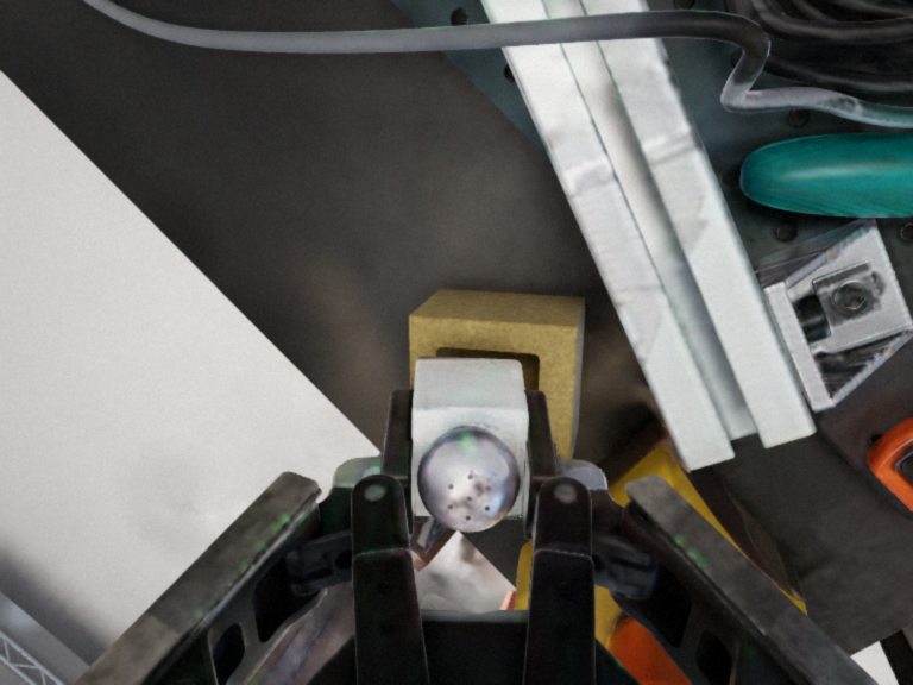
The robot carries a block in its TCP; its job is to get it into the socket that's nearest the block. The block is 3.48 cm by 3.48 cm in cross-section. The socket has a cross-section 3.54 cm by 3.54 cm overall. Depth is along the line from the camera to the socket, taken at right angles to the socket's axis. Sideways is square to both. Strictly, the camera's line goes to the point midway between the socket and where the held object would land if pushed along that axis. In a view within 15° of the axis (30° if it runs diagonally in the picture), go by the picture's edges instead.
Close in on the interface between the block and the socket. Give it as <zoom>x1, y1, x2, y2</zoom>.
<zoom>270, 320, 580, 630</zoom>
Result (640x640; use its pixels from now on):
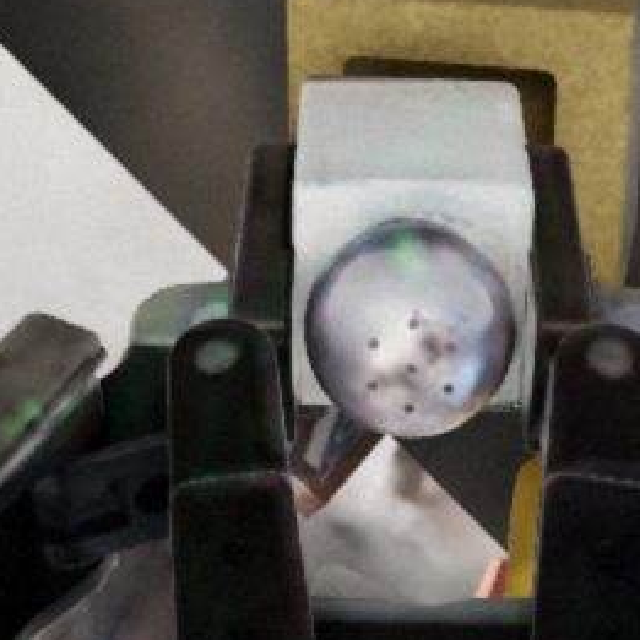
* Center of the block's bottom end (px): (405, 181)
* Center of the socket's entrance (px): (446, 164)
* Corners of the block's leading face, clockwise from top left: (302, 71), (518, 81), (506, 288), (295, 279)
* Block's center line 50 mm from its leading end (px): (408, 281)
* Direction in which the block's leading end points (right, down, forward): [0.01, -0.16, 0.99]
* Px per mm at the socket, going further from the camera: 5.5
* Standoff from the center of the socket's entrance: 7.4 mm
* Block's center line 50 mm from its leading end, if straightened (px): (319, 327)
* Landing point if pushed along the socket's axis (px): (415, 164)
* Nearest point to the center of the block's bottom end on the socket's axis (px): (437, 181)
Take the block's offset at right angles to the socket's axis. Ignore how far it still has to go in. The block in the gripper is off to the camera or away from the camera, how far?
Away from the camera, 2.9 mm.
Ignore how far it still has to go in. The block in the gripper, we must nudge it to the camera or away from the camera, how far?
To the camera, 2.9 mm.
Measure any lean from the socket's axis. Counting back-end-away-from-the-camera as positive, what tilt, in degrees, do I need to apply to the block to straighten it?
13 degrees
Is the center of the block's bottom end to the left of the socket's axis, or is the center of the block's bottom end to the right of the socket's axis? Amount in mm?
Left, 4.5 mm
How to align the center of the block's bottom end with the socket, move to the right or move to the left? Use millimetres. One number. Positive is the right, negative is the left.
4.5
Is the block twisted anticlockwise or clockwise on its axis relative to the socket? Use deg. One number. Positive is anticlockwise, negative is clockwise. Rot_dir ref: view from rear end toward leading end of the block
-1
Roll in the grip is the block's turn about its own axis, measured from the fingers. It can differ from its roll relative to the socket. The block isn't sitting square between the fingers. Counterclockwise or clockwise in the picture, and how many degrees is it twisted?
Clockwise, 2°
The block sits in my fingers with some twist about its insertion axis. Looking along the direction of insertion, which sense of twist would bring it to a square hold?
Counterclockwise
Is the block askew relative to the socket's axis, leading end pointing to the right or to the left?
Left
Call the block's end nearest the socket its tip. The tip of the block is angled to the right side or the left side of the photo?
It is angled to the left side.
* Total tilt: 16°
